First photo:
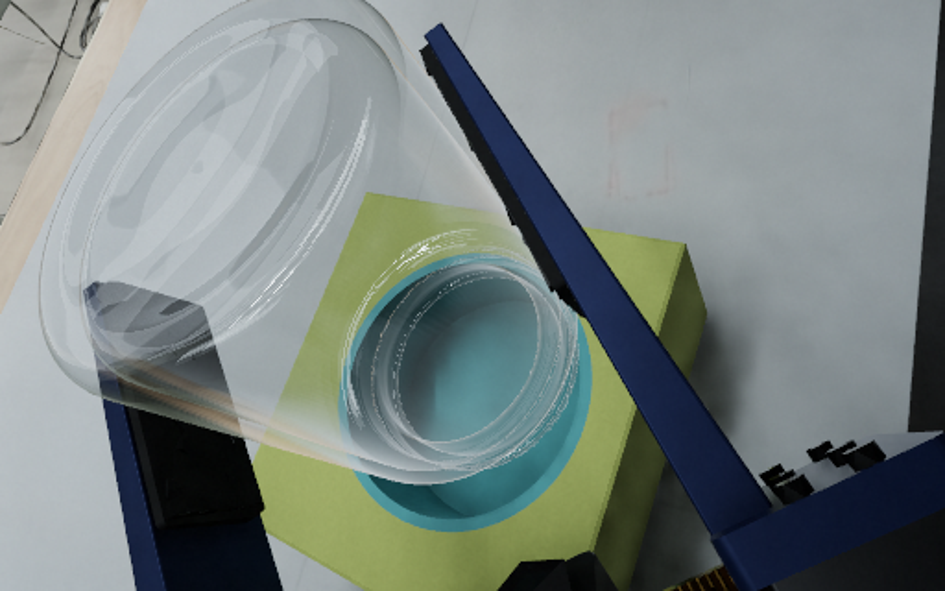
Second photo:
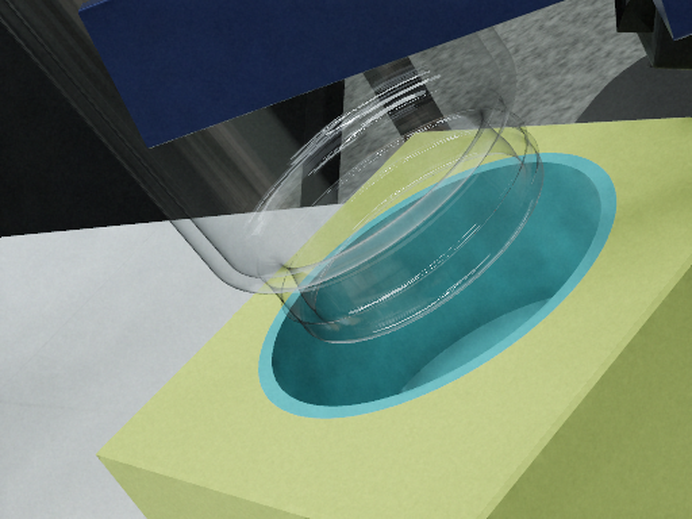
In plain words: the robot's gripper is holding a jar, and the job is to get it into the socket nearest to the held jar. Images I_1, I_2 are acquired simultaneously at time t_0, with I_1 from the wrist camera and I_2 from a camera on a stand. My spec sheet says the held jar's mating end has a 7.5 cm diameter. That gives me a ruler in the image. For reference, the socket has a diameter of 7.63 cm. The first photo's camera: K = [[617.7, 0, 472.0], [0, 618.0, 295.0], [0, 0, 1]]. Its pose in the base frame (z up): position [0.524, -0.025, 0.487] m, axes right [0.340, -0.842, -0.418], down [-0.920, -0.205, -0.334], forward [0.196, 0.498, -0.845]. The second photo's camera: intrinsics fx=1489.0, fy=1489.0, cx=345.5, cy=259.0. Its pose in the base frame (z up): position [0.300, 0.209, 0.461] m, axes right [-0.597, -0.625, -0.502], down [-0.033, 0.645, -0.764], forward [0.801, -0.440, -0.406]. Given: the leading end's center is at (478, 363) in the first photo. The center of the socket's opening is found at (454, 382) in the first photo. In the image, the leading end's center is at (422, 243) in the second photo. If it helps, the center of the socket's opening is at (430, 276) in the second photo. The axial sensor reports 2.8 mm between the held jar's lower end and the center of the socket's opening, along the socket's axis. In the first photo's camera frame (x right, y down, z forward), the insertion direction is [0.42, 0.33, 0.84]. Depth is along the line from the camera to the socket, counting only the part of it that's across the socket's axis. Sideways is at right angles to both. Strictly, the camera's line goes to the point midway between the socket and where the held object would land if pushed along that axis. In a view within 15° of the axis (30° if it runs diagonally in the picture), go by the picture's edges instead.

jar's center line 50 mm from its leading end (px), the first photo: (380, 293)
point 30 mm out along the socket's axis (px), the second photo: (357, 161)
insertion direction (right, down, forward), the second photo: [0.50, 0.76, 0.41]
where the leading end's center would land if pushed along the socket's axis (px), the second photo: (428, 253)
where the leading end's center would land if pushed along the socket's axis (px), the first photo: (482, 366)

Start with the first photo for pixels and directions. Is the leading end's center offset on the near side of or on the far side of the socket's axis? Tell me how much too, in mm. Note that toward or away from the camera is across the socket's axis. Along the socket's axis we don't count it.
near side, 5.9 mm

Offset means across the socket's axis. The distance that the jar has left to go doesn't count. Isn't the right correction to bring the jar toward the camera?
No

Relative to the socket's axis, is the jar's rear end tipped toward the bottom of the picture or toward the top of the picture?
up

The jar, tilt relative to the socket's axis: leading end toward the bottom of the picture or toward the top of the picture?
down

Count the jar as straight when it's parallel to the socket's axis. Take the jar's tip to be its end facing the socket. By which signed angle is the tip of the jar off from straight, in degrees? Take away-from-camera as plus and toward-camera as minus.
-4°

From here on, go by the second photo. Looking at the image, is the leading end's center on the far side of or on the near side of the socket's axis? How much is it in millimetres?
far side, 9.8 mm

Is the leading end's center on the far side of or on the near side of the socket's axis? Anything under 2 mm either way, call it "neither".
far side
